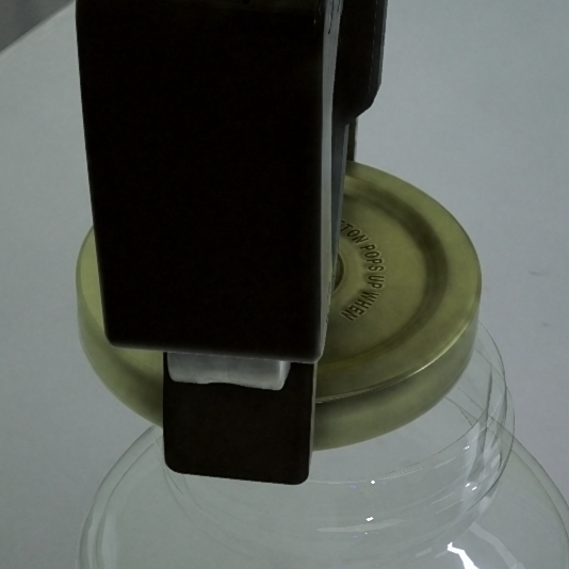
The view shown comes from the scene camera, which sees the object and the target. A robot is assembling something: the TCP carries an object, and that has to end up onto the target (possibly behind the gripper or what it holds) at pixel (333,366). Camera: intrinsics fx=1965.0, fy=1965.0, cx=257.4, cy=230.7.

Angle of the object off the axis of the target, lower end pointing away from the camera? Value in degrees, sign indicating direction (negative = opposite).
1

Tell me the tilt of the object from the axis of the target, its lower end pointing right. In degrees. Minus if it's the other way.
-1

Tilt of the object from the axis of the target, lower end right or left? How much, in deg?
left, 1°

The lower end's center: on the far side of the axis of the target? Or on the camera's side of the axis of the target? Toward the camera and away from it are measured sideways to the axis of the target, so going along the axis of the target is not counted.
far side

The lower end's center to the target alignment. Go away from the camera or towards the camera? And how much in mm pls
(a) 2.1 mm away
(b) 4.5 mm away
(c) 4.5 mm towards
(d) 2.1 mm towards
d
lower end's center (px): (277, 316)
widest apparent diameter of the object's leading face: 399 px
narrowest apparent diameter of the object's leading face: 256 px
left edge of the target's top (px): (160, 364)
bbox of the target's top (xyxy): [162, 264, 502, 484]
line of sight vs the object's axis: 50°
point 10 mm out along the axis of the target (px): (333, 319)
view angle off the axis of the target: 50°
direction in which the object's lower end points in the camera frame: [-0.01, 0.80, 0.61]
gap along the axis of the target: 8.8 mm
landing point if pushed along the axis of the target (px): (277, 357)
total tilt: 2°
